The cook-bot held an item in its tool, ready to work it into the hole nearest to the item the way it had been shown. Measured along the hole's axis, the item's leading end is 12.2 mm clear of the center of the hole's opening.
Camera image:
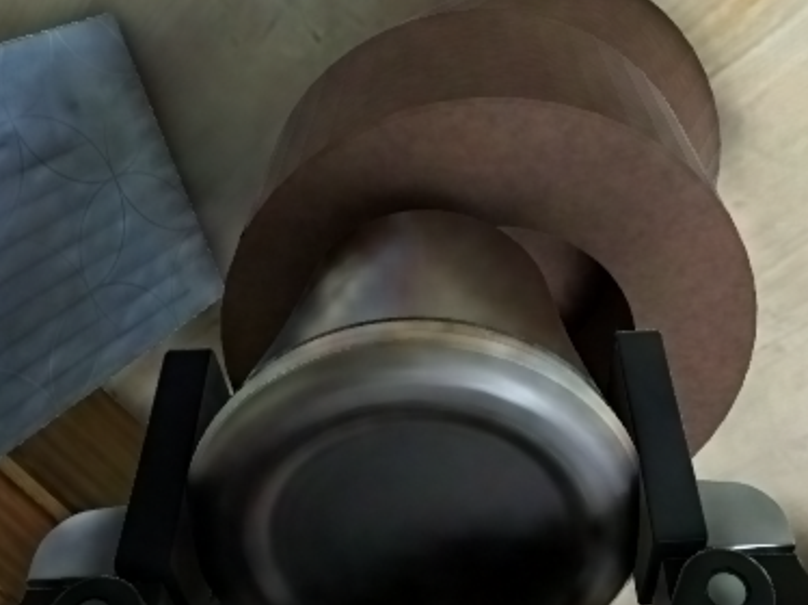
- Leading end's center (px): (428, 321)
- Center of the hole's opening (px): (491, 353)
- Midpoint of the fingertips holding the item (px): (420, 350)
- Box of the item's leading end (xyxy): [302, 208, 553, 420]
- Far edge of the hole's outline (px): (491, 462)
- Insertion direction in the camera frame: [-0.04, -0.54, 0.84]
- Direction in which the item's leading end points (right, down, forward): [-0.03, -0.50, 0.87]
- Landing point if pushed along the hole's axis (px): (429, 288)
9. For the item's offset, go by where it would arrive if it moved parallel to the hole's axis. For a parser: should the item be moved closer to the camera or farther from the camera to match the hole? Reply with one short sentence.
It should be moved farther from the camera.
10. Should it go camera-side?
No.
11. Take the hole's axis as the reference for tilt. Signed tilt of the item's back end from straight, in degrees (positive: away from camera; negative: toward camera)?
-3°
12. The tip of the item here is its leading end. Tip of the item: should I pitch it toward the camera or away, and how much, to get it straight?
Toward, 3°
